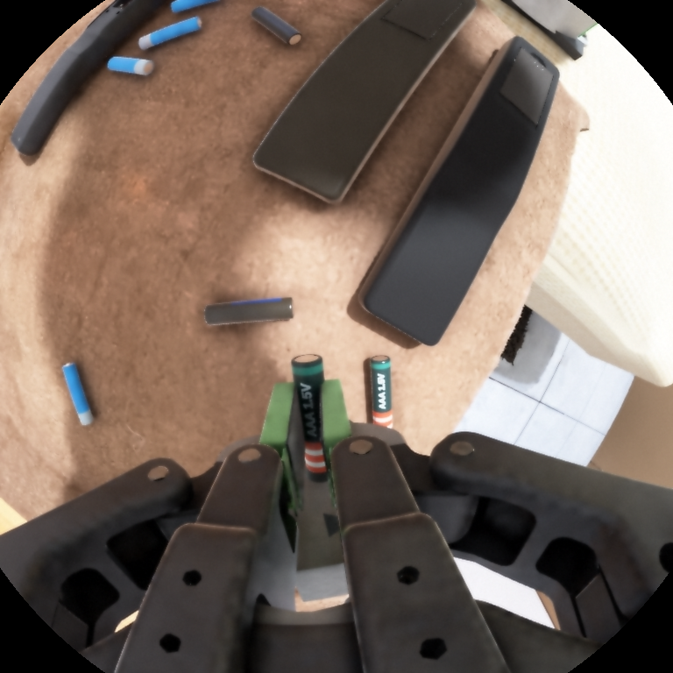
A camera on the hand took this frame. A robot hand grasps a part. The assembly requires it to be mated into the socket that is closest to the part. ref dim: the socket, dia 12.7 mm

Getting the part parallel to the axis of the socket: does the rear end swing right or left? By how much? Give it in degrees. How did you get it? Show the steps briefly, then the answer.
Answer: Leading end at (320, 466)
30 mm back along its center line: (311, 398)
If it were straight, that would be at (311, 398)
The difference has a component of 0.1 px right
At about 2.97 px/mm, that's 0.1 / 2.97 = 0.0 mm
Its rear end leans asin(0.0 / 30) = 0° that way
Final answer: 0°

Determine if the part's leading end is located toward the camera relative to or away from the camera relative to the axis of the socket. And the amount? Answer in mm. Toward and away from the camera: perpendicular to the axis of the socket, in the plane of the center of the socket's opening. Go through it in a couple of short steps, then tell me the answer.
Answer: Leading end at (320, 466), socket at (321, 471)
Gap along the axis ≈ 4.4 mm
Pushed straight in, it lands at (321, 475)
Its miss has a component of 3.2 px toward the camera
Scale that way ≈ 1.62 px/mm
Offset = 3.2 / 1.62 = 2.0 mm
Final answer: Toward, 2.0 mm
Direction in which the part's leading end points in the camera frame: [0.08, 0.97, 0.23]
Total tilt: 0°
